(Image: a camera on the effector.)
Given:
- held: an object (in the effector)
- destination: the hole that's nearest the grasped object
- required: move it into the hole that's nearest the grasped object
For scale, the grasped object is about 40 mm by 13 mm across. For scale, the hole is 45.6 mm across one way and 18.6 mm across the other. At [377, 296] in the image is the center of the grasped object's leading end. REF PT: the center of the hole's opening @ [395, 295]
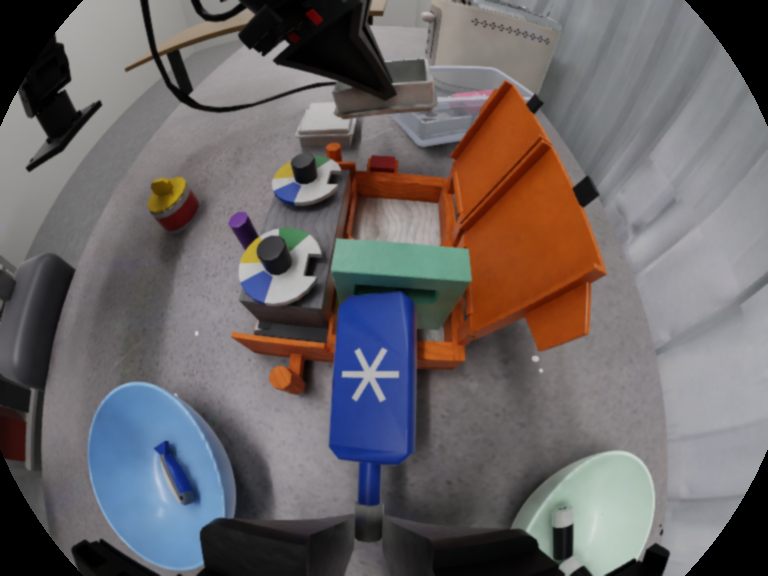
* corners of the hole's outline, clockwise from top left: [351, 284], [441, 290], [434, 304], [353, 299]
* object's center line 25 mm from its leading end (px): [375, 342]
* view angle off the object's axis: 67°
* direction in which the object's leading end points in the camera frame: [0.03, -0.91, 0.42]
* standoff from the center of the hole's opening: 1 mm
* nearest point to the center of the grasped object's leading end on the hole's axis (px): [395, 297]
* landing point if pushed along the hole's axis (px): [377, 294]
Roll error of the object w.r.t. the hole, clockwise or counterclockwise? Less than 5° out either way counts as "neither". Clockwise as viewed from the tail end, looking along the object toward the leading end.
counterclockwise
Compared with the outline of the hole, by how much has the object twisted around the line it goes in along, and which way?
Anticlockwise, 19°.
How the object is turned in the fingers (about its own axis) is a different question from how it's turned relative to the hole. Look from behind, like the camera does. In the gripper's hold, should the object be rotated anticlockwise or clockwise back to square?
It should be rotated clockwise by 19 degrees.
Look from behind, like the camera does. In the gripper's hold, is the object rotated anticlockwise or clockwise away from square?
It's rotated anticlockwise by 19 degrees.
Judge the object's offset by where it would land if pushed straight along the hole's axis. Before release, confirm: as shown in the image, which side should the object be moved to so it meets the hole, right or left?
Right
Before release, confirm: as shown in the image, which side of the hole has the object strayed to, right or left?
Left
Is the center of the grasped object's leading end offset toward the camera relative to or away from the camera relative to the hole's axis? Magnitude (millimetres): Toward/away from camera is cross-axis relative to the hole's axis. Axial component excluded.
0 mm
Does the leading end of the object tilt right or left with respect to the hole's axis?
left
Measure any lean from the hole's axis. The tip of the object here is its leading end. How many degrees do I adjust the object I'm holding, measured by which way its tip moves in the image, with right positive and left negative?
2°
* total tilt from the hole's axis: 2°
